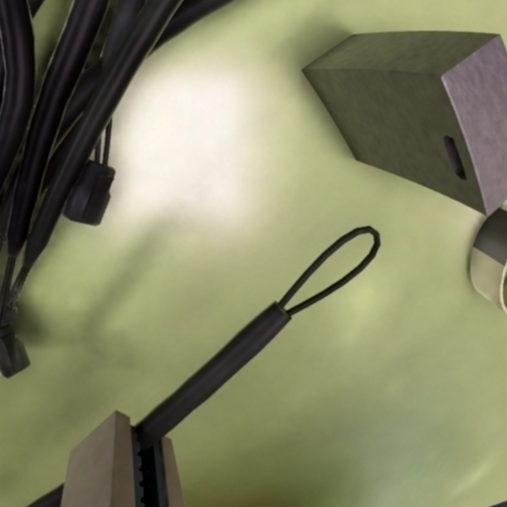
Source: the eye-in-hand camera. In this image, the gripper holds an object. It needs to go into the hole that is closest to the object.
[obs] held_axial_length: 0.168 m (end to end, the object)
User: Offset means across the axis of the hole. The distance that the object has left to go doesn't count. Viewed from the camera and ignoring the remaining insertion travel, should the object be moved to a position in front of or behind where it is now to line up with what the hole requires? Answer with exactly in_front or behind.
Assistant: behind
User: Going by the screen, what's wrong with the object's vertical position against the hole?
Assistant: It's low
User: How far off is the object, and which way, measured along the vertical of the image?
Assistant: 1.6 mm toward the bottom
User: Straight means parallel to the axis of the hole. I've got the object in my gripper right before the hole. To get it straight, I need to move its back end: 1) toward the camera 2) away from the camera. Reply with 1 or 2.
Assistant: 1
